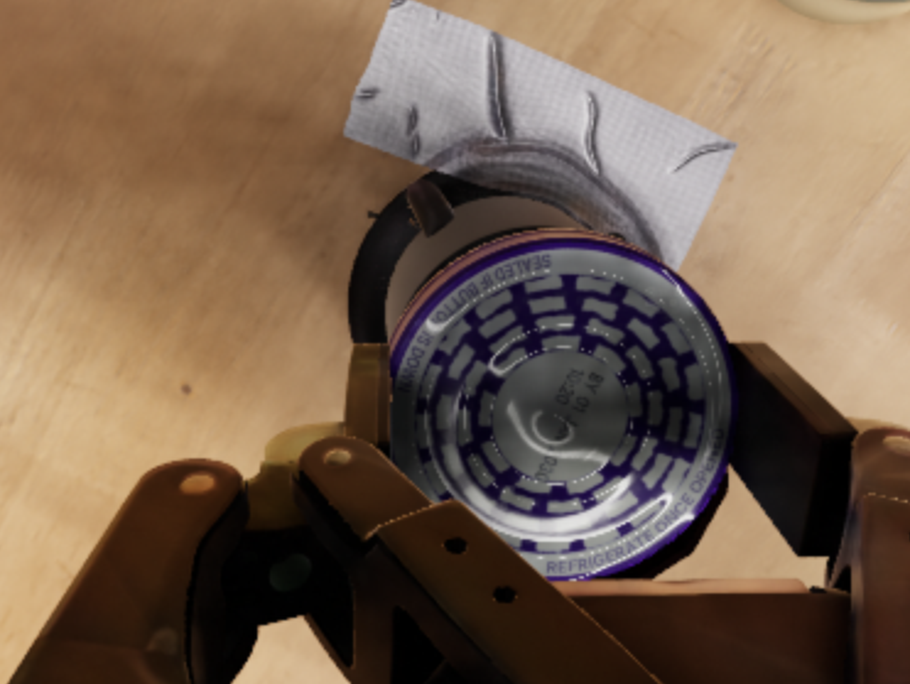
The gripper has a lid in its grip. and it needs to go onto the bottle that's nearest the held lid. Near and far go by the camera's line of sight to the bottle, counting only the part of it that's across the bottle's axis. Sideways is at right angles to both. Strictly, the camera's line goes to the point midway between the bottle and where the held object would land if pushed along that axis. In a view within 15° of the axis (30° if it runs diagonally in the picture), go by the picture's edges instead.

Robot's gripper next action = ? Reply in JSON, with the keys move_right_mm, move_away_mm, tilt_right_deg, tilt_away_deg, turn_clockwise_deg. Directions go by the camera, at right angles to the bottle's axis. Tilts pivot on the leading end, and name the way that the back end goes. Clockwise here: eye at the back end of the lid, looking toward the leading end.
{"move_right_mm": -0.3, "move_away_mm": 20.9, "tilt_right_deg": -2, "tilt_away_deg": 4, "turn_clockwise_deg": 0}
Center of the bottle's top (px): x=584, y=474
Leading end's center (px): x=551, y=404
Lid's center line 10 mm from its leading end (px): x=562, y=421
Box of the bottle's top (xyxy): [440, 336, 728, 600]
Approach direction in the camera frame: [-0.01, -0.28, 0.96]
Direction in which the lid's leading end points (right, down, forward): [-0.02, -0.20, 0.98]
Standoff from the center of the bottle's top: 8.5 mm
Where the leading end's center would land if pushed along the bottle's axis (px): x=544, y=389
